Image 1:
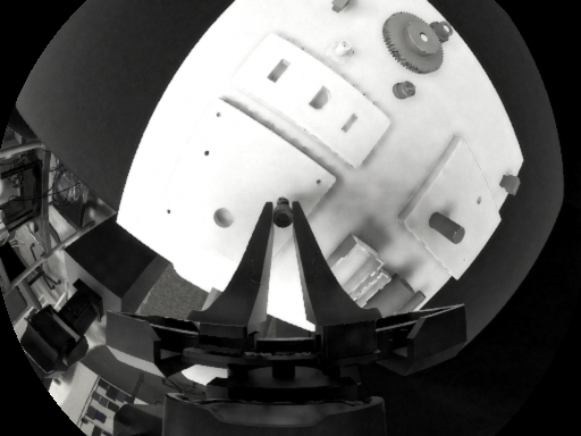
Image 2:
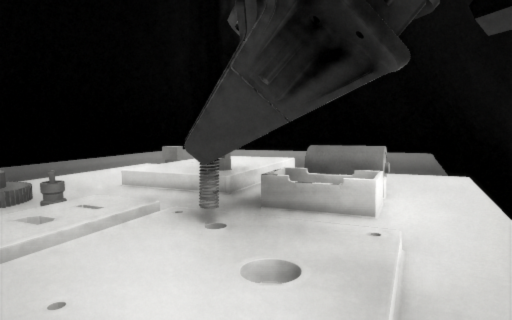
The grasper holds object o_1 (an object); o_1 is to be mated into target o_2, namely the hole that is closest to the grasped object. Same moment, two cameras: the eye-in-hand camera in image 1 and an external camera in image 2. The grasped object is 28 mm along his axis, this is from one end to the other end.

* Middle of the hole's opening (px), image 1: (282, 202)
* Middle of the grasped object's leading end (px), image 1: (283, 202)
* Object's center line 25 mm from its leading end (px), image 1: (282, 216)
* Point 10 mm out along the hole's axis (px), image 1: (282, 206)
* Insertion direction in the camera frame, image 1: [-0.05, -0.37, 0.93]
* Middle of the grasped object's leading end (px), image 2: (208, 206)
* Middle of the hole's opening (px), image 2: (215, 225)
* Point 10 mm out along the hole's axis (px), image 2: (215, 201)
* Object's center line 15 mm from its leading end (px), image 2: (209, 170)
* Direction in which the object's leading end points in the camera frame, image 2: [-0.03, 0.99, 0.12]
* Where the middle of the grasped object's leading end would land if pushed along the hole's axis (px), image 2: (209, 225)
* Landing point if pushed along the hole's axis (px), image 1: (283, 199)
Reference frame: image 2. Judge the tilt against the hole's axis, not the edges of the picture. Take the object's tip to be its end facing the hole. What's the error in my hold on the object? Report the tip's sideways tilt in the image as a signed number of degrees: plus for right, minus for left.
-2°
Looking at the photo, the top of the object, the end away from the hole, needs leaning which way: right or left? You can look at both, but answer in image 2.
left
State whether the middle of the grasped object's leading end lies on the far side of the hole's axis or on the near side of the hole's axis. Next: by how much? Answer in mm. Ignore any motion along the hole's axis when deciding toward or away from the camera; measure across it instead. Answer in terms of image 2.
Far side, 0.6 mm
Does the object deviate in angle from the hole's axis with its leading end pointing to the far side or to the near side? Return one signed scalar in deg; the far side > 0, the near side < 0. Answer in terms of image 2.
+1
